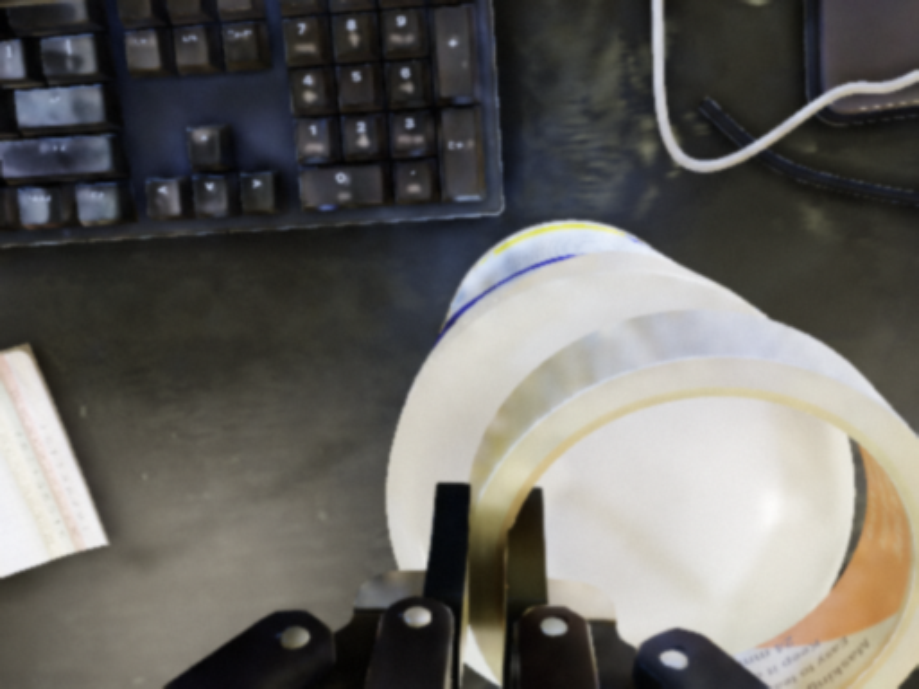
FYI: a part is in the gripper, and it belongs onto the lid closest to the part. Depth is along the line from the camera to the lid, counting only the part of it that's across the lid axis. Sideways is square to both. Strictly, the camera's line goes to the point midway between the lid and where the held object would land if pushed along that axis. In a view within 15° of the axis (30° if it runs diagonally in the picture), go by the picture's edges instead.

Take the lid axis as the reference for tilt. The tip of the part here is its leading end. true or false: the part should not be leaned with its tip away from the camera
false

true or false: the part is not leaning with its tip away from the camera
true

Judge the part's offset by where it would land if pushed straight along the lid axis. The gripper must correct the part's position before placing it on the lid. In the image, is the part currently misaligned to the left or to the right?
To the right

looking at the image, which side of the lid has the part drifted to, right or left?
right

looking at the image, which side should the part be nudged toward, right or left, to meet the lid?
left
